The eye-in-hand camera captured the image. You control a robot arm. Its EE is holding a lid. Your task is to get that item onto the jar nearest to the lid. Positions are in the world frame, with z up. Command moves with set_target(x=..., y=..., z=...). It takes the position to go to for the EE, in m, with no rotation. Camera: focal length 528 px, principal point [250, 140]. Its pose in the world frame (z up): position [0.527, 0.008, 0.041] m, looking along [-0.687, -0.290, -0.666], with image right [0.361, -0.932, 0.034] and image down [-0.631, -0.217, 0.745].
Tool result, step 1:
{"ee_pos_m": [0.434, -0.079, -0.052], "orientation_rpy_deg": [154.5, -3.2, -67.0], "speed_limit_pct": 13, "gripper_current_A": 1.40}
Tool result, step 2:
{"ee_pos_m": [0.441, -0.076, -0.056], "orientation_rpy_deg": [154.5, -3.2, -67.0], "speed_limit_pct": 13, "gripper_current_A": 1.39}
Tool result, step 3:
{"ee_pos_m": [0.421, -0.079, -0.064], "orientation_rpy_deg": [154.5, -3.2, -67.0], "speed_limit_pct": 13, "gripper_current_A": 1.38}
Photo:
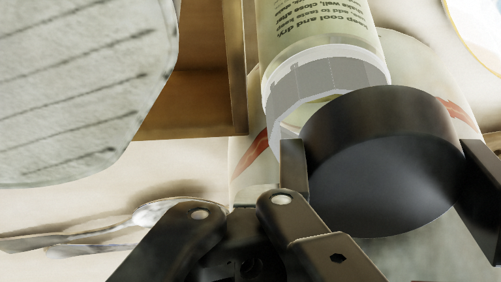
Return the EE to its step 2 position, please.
set_target(x=0.441, y=-0.076, z=-0.056)

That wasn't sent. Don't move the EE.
set_target(x=0.421, y=-0.079, z=-0.064)

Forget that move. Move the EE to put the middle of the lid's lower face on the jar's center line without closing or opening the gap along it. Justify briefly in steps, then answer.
Now at [0.421, -0.079, -0.064]
Move by [-0.008, 0.008, 0.000]
x: 0.421 - 0.008 = 0.413
y: -0.079 + 0.008 = -0.071
z: -0.064 + 0.000 = -0.064
=> set_target(x=0.413, y=-0.071, z=-0.064)
